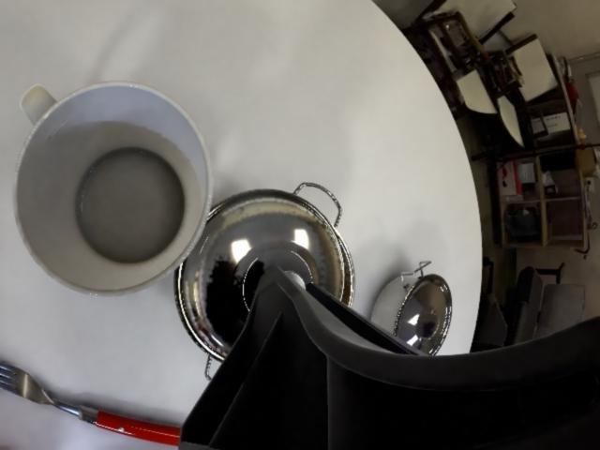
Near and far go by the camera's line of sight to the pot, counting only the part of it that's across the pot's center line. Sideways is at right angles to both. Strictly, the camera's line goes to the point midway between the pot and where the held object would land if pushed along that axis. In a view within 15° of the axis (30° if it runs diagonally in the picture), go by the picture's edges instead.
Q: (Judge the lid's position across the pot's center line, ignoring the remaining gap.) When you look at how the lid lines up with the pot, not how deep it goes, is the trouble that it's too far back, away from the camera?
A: No
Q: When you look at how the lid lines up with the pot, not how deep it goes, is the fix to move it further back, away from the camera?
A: Yes
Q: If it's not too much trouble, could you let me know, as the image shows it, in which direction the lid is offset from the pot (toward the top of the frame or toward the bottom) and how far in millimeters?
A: Toward the top of the frame, 1.6 mm
